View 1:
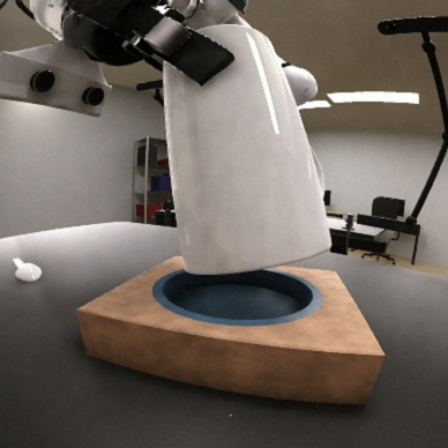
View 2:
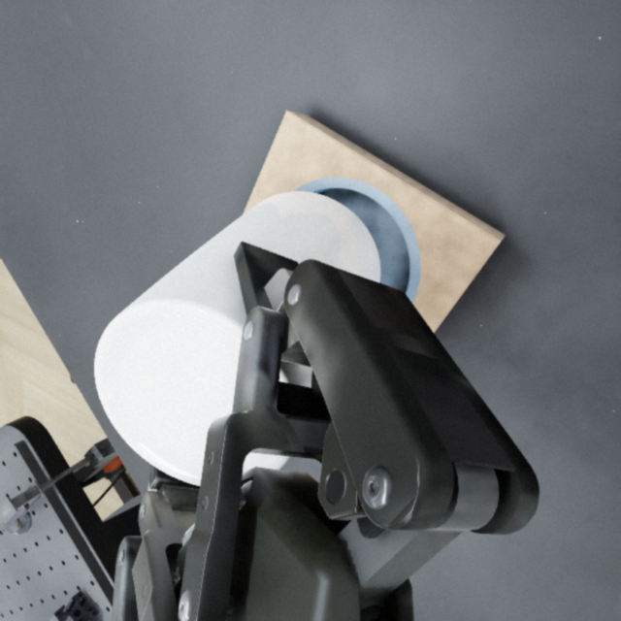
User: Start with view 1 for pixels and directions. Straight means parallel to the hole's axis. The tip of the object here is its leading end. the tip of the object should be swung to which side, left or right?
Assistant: left
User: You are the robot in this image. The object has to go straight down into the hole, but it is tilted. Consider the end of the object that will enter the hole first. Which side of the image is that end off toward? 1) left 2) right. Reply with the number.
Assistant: 2
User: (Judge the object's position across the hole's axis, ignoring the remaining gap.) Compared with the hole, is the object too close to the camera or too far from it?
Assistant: Too far
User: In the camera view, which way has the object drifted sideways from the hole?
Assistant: To the right
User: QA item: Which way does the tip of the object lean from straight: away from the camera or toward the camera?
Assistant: The tip leans 3.7° toward the camera.
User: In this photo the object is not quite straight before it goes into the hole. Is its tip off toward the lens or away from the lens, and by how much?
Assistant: Toward the lens, 3.7°
